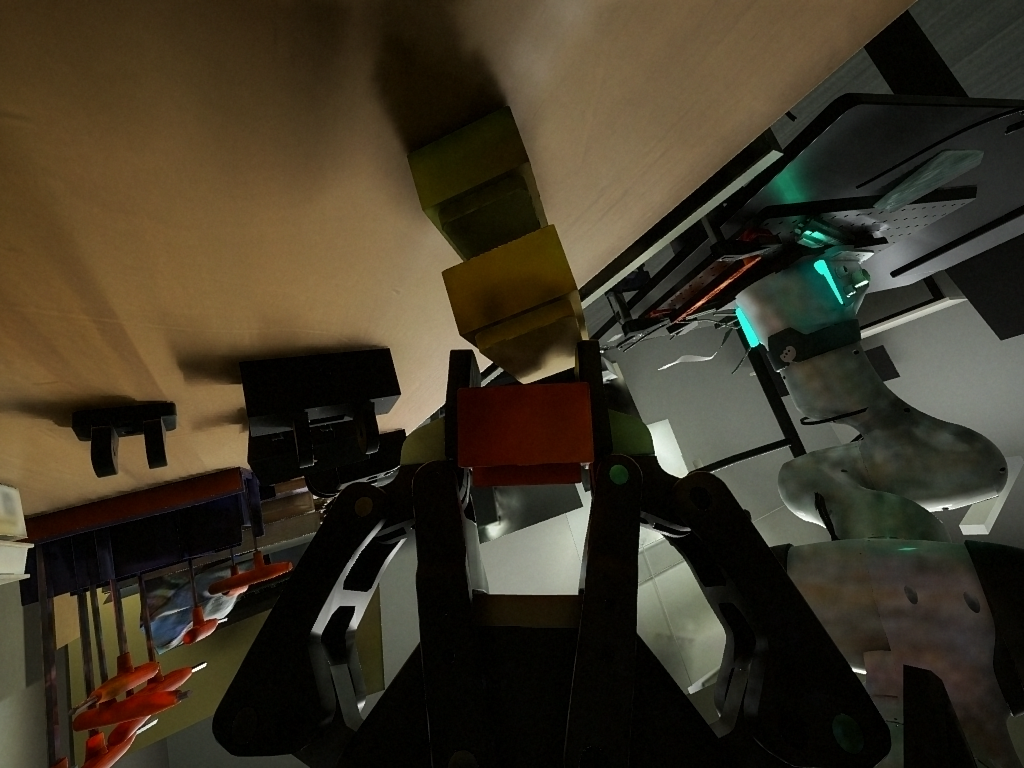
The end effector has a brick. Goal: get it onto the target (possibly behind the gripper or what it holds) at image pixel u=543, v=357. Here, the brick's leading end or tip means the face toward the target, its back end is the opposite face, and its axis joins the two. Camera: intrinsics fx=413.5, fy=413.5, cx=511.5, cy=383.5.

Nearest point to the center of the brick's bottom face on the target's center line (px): [556, 396]
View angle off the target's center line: 75°

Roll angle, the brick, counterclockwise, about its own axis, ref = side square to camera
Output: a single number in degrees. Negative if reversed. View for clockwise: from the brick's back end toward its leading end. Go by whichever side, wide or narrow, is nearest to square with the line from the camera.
1
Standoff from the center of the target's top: 13.2 mm

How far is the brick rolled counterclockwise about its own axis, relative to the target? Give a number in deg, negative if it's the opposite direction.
-11

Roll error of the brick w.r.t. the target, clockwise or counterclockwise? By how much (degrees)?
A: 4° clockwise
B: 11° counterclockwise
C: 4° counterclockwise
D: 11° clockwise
D
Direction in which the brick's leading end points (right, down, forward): [-0.03, -0.97, 0.22]
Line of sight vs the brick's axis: 80°
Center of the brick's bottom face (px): [526, 406]

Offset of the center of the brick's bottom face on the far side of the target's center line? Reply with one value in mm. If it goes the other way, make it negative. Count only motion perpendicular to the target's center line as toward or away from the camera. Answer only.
1.0

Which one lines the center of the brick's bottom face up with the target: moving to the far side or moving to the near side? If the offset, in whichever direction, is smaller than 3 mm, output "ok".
ok
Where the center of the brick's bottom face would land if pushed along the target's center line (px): [514, 368]
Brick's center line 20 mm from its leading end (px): [529, 471]

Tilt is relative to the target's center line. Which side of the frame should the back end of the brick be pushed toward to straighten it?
Right

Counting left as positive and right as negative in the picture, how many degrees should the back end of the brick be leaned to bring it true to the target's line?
-15°
